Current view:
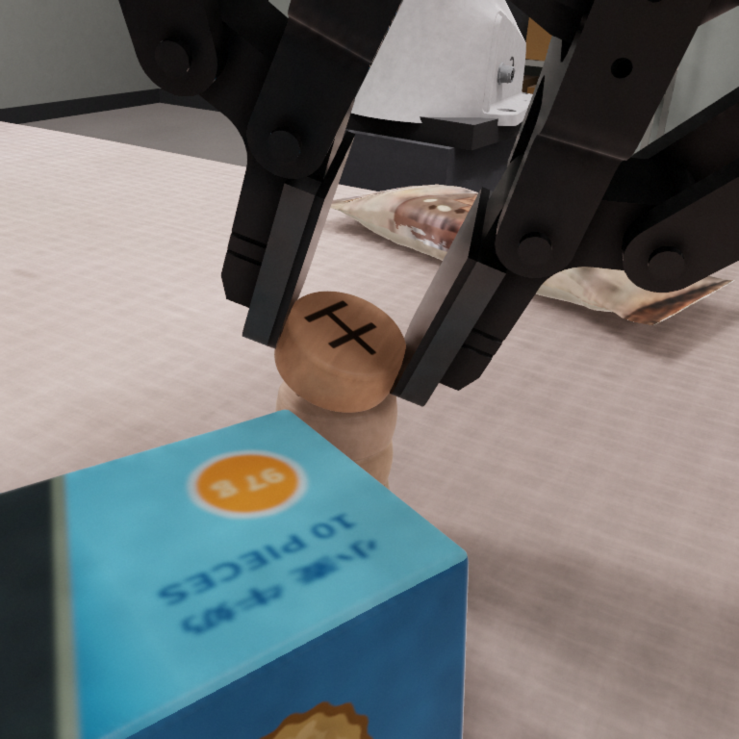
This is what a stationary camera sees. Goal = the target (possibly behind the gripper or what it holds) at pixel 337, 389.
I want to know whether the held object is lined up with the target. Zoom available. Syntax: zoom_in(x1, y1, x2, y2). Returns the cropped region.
zoom_in(260, 290, 500, 530)
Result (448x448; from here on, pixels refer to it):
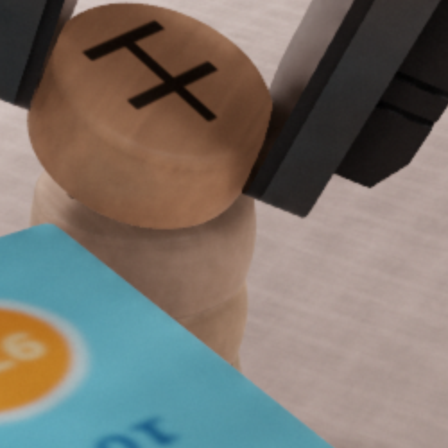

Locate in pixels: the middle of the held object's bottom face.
(135, 147)

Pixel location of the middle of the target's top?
(144, 185)

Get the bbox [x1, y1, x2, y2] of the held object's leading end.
[23, 68, 241, 234]

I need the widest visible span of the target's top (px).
219

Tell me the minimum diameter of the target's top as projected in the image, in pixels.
103

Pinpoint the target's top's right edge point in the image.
(255, 189)

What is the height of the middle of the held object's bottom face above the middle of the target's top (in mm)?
5.7

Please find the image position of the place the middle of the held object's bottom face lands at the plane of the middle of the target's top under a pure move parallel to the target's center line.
(133, 193)

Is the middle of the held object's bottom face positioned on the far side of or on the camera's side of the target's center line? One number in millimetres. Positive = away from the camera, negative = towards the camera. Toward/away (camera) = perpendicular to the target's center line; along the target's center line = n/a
-2.0

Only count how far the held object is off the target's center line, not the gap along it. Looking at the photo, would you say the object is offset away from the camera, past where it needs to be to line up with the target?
No

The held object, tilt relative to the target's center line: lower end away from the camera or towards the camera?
Away

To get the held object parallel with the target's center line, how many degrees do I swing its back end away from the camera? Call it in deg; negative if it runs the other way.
17

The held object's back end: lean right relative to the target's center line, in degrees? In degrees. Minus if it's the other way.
16

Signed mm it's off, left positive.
1.2 mm

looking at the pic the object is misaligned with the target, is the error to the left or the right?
to the left
